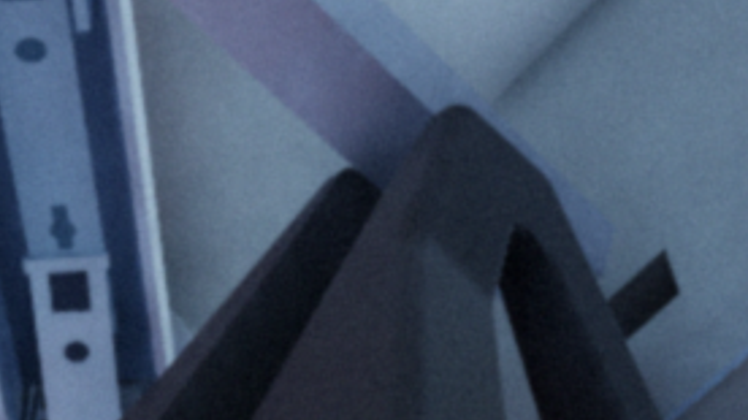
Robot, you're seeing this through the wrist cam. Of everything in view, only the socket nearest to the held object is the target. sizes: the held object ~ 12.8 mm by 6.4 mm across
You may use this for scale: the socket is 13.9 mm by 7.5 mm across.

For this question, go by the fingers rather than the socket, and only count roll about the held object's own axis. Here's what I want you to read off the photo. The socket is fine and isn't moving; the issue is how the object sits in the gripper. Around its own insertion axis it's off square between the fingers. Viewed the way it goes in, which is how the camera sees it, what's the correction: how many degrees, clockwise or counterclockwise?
13 degrees counterclockwise
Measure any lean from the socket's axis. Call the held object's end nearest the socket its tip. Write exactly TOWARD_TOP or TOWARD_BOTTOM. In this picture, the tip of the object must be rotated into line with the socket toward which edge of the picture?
TOWARD_TOP
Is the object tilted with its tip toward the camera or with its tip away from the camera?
It's tilted 2° with its tip away from the camera.
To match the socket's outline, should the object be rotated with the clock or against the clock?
against
